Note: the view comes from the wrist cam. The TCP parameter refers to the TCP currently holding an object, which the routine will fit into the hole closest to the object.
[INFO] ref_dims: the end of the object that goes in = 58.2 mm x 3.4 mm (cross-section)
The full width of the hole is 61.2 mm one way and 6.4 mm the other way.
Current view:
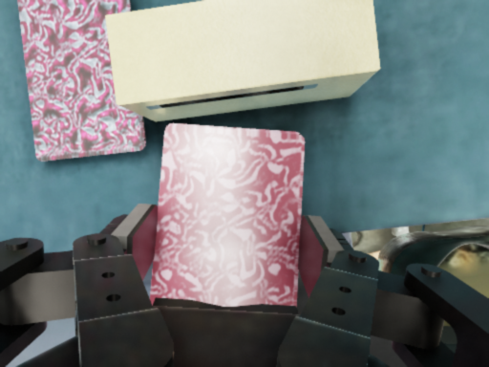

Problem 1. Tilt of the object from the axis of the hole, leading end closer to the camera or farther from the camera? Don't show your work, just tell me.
farther

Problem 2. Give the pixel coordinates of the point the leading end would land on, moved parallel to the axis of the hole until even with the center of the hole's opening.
[231, 96]

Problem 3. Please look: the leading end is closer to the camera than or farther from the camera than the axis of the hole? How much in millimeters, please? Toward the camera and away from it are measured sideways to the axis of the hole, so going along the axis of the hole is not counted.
closer, 2 mm

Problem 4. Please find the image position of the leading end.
[235, 126]

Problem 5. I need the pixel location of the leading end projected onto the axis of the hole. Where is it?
[234, 127]

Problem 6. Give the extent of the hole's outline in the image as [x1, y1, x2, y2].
[158, 85, 304, 107]

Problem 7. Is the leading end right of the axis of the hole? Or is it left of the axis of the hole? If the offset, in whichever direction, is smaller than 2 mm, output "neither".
neither

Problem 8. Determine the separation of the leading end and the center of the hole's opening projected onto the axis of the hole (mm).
13 mm

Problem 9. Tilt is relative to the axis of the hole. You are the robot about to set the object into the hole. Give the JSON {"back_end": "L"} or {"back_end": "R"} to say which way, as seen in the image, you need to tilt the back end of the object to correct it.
{"back_end": "R"}

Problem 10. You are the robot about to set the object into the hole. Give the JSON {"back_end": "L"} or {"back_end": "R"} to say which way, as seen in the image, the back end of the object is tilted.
{"back_end": "L"}

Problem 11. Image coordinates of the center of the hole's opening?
[231, 97]

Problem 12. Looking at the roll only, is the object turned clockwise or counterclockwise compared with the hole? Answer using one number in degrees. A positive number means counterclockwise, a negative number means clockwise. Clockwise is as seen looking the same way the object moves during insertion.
-6

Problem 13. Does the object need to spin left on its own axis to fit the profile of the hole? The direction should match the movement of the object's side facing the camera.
yes

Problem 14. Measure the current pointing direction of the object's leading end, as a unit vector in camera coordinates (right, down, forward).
[0.06, -0.99, 0.10]

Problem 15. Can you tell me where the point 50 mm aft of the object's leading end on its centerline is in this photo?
[226, 247]

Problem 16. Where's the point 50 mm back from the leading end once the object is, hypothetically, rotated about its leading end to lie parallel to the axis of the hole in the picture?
[249, 245]
